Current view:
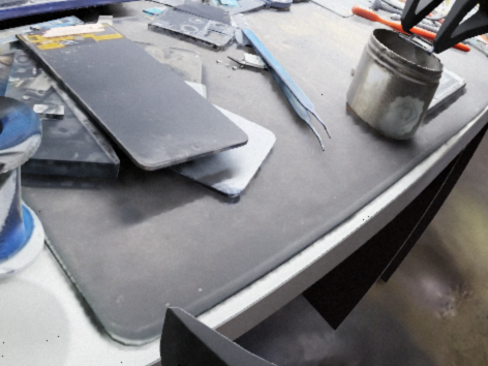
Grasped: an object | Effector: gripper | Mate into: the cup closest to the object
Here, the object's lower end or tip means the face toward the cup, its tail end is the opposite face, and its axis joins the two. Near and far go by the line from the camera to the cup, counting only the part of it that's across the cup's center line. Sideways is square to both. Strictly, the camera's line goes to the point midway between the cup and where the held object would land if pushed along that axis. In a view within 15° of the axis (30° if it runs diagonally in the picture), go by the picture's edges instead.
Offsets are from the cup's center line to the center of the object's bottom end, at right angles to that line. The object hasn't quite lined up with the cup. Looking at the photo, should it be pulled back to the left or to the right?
It should be pulled back to the left.
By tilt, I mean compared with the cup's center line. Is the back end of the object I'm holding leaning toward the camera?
Yes.
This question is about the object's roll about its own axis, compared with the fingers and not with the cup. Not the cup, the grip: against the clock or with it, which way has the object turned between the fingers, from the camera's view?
against
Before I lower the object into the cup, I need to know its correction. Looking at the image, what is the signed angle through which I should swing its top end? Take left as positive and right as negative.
-5°
